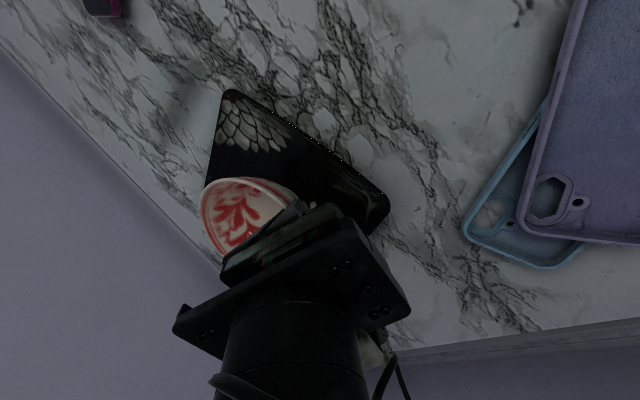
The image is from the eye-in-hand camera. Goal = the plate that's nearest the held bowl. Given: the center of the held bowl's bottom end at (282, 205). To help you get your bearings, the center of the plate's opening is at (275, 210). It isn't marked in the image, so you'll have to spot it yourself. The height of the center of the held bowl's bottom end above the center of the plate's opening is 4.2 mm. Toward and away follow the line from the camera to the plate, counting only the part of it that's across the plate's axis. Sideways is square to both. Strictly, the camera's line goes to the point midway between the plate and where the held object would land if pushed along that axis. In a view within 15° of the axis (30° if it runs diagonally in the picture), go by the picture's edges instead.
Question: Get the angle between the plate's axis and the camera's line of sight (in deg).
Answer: 46.9
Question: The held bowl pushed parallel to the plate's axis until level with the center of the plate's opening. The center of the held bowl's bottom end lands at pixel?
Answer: (284, 203)
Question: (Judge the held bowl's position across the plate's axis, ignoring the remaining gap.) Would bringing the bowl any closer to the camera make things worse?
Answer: Yes
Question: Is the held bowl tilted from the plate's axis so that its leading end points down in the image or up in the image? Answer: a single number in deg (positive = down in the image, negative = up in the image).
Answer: -2.2
